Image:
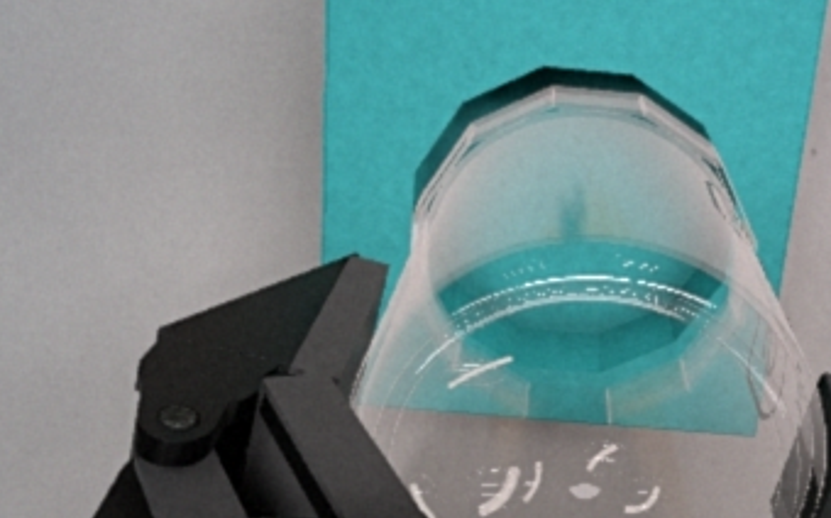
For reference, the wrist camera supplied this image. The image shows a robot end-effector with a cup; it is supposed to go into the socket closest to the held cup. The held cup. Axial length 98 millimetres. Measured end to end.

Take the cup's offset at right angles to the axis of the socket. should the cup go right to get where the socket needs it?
no
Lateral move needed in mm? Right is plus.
-2.1 mm
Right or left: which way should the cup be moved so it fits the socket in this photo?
left
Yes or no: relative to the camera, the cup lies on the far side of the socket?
Yes
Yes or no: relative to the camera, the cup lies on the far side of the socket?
Yes
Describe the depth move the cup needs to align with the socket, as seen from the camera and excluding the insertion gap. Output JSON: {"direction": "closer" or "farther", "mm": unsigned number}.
{"direction": "closer", "mm": 3.3}
